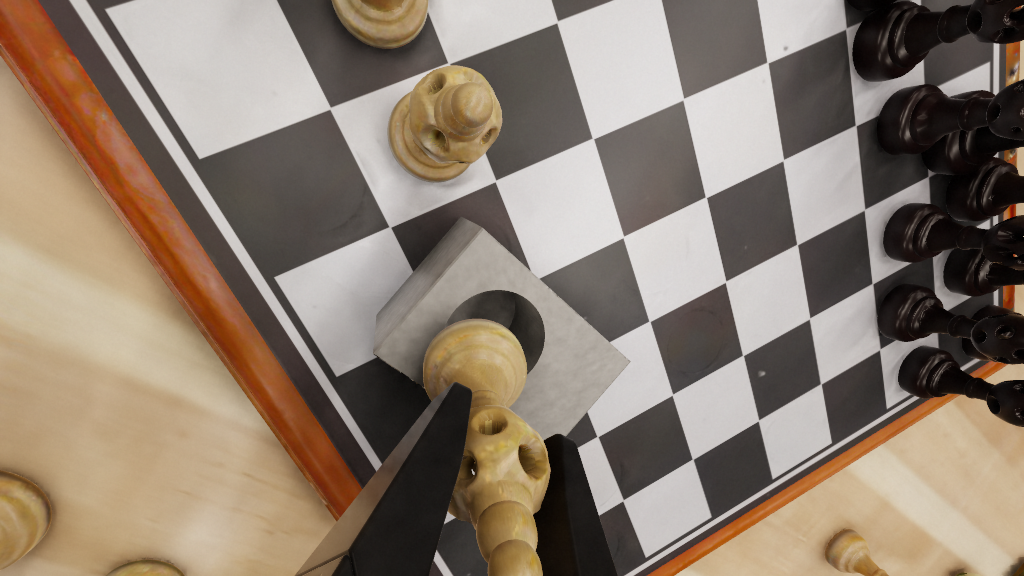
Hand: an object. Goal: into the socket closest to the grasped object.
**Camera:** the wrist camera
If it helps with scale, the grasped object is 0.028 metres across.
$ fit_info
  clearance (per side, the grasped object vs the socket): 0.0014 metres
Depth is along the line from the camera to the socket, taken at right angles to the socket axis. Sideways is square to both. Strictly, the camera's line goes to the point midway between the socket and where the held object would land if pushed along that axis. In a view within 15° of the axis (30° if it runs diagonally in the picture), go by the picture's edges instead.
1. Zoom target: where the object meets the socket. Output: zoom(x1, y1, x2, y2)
zoom(240, 96, 720, 576)
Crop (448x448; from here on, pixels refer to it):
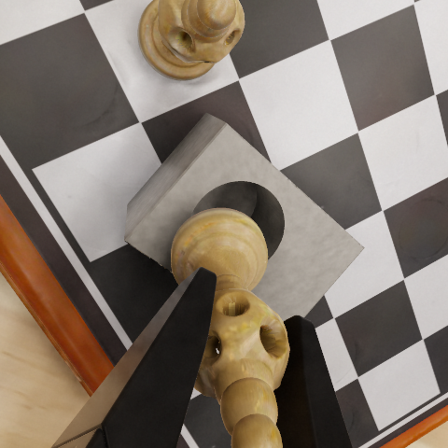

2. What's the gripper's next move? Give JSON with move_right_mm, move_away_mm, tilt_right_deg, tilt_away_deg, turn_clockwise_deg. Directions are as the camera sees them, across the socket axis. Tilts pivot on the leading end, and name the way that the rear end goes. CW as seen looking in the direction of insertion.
{"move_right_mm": 8.0, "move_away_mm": -1.0, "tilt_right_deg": 8, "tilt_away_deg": 0, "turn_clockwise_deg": 0}
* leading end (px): (218, 247)
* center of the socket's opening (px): (237, 229)
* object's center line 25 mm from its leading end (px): (225, 295)
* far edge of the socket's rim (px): (258, 267)
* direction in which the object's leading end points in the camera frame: [-0.15, -0.31, 0.94]
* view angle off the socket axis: 25°
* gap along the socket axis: 2.6 mm
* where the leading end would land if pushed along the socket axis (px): (216, 244)
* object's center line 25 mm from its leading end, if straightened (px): (237, 288)
